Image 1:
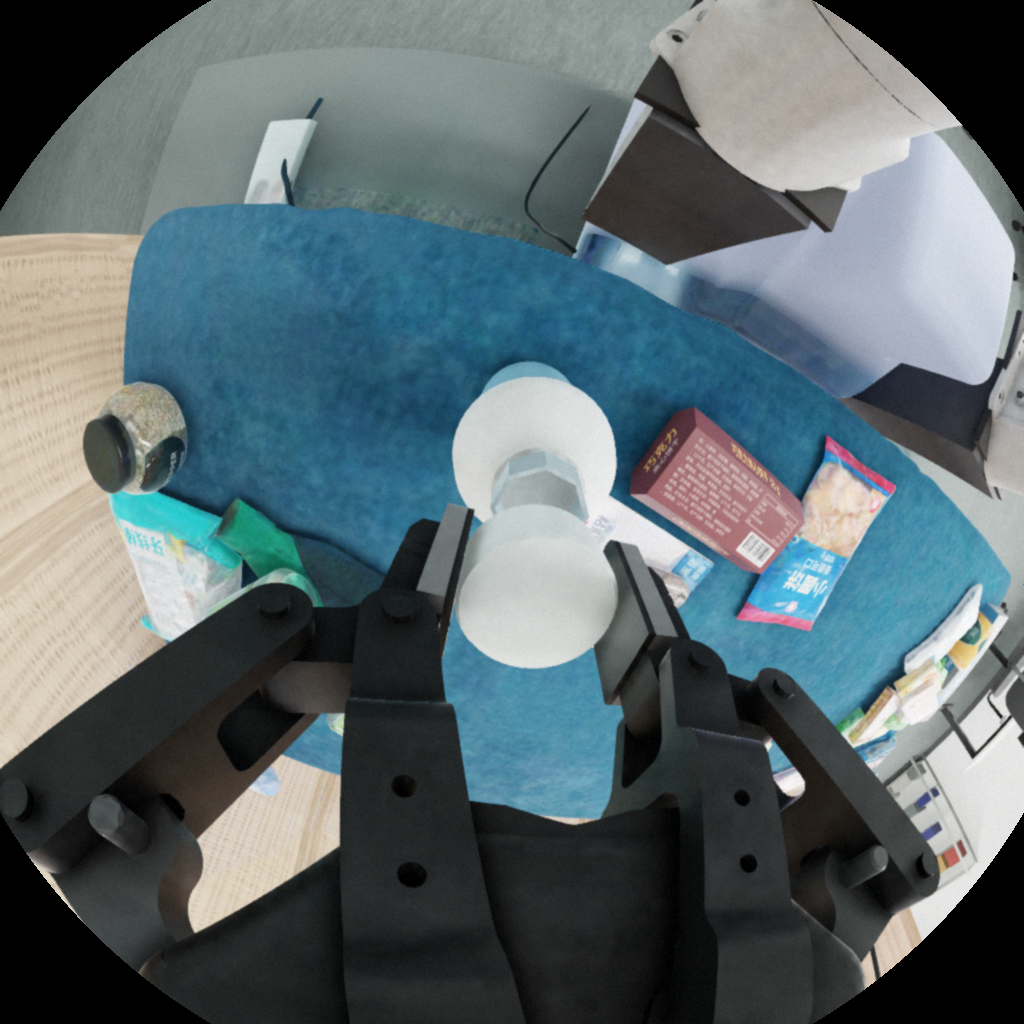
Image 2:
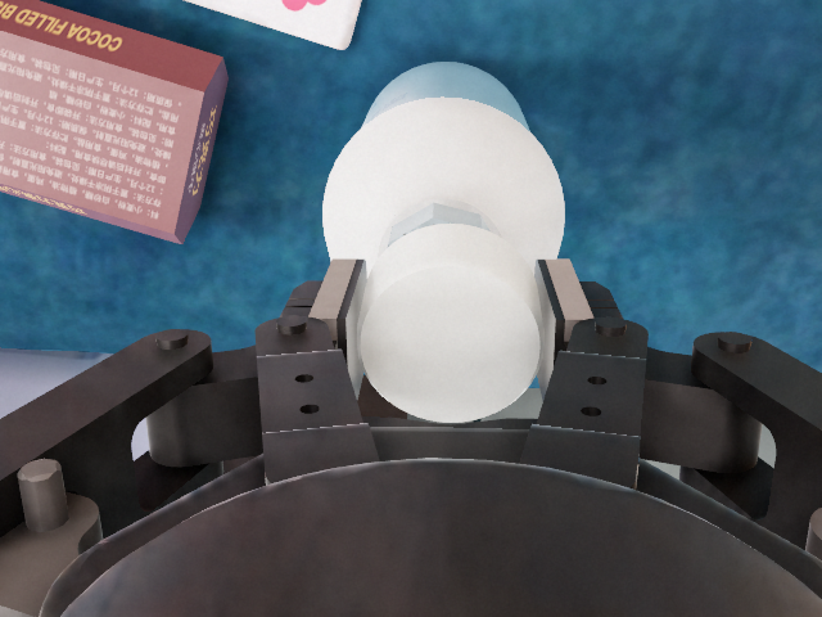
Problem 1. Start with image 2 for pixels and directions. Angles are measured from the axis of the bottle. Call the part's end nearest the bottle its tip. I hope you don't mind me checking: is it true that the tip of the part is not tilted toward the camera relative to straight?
No
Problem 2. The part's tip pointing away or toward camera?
toward
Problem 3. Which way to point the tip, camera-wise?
Away from the camera.
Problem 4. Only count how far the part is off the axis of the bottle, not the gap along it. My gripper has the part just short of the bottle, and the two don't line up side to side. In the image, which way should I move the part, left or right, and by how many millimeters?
Left, 2.0 mm
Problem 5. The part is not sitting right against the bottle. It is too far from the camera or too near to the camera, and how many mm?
Too near to the camera, by 4.0 mm.
